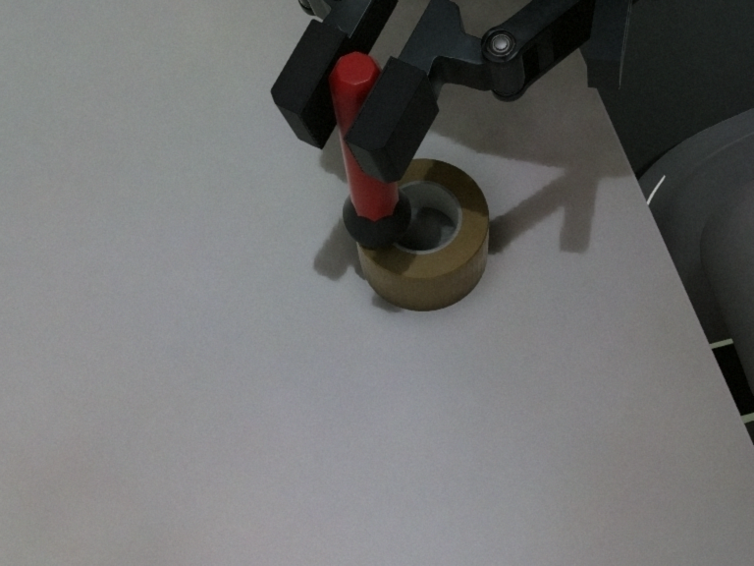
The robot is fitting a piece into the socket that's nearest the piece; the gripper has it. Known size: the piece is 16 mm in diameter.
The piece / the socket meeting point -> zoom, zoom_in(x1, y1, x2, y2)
zoom_in(230, 0, 510, 280)
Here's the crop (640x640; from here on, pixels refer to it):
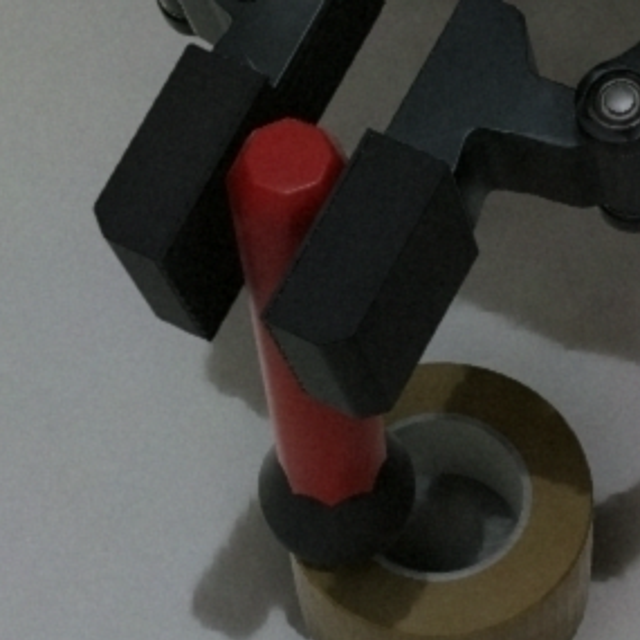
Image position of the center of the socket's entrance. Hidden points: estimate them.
(437, 495)
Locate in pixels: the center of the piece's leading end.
(338, 496)
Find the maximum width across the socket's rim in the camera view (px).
172 px
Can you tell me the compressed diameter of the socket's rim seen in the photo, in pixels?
153 px
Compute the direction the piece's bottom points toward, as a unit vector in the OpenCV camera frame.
[0.07, 0.41, 0.91]
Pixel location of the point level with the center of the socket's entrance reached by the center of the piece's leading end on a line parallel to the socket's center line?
(339, 503)
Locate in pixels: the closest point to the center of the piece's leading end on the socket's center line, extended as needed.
(436, 488)
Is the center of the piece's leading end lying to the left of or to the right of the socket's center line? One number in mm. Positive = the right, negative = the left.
-10
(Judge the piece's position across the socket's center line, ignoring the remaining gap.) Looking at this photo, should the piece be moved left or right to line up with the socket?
It should be moved right.
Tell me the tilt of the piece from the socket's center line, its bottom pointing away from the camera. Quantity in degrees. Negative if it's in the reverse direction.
-1
